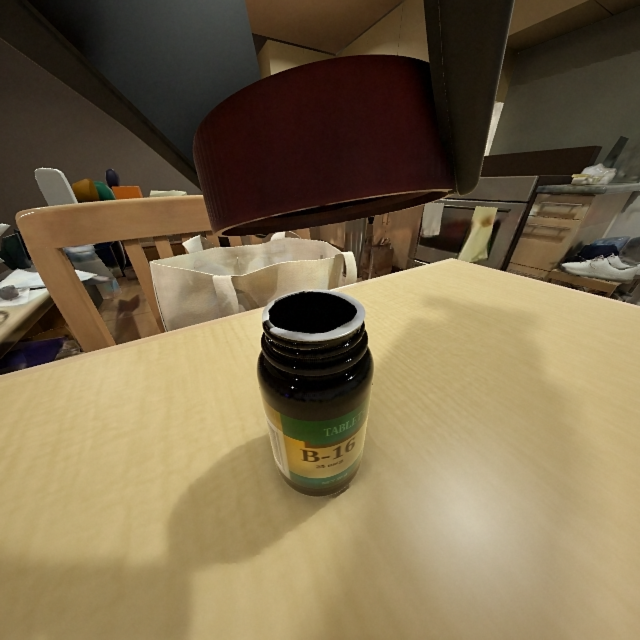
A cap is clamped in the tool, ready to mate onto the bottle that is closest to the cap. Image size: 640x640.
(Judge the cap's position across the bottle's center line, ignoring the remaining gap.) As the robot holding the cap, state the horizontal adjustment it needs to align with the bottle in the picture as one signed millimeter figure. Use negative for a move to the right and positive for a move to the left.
+4.3 mm
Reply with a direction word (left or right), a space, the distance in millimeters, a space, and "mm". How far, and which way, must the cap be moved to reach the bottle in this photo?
left 4.3 mm
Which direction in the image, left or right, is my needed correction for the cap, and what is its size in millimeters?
Left, 4.3 mm
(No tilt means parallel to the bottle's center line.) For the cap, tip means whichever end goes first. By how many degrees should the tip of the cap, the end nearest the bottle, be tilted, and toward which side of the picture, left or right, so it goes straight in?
8° to the left
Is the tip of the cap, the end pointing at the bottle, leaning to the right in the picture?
Yes
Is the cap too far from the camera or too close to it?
Too close to the camera, by 25.4 mm.
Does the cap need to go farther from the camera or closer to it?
Farther from the camera, by 25.4 mm.
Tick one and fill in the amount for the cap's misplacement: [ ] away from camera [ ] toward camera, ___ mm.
Toward camera, 25.4 mm
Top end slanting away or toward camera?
away
